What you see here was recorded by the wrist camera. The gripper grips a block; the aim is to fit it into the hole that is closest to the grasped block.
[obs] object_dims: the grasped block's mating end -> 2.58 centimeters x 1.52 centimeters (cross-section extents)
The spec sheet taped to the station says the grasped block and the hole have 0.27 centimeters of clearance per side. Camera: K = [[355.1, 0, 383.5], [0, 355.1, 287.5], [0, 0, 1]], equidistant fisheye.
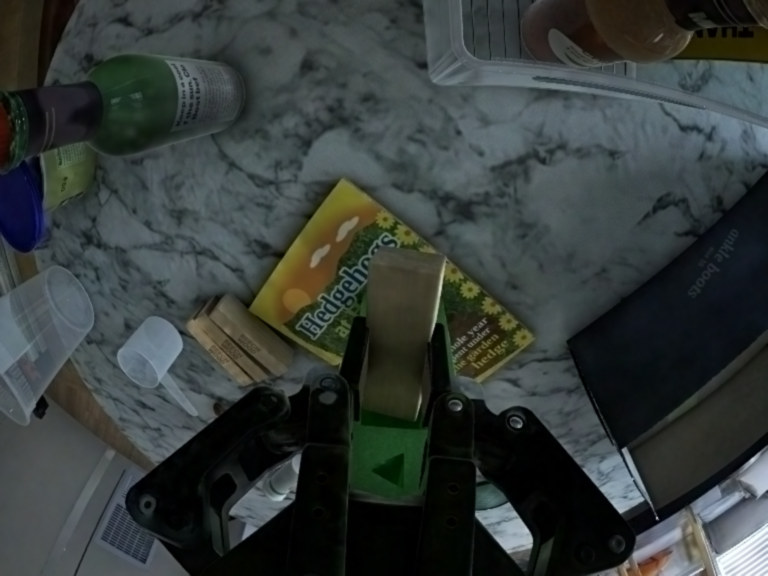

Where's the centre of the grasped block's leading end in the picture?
(392, 405)
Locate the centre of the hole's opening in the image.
(393, 411)
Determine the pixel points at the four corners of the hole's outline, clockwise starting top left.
(361, 392), (425, 396), (427, 429), (357, 425)
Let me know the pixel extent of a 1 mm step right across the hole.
2.1
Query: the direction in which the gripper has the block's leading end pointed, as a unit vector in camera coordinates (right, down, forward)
[-0.04, 0.87, 0.50]
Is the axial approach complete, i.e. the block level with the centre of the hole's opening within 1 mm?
Yes
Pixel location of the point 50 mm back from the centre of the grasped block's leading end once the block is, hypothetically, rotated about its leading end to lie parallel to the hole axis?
(402, 318)
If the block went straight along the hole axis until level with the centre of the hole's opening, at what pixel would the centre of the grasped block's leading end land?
(392, 406)
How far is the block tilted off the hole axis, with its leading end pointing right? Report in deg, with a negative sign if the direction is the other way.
1
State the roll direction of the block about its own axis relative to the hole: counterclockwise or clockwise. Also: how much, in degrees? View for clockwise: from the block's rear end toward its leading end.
Clockwise, 14 degrees
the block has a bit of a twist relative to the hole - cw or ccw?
cw
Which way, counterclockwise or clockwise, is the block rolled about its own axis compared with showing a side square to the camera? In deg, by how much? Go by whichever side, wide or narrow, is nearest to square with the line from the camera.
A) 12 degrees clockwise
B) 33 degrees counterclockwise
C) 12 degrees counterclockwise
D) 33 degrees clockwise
A
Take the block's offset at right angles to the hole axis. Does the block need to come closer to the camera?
Yes.
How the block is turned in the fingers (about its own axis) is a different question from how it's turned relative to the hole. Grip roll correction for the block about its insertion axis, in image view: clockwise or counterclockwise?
counterclockwise
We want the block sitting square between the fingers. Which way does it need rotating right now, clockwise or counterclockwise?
It needs rotating counterclockwise, by 13°.
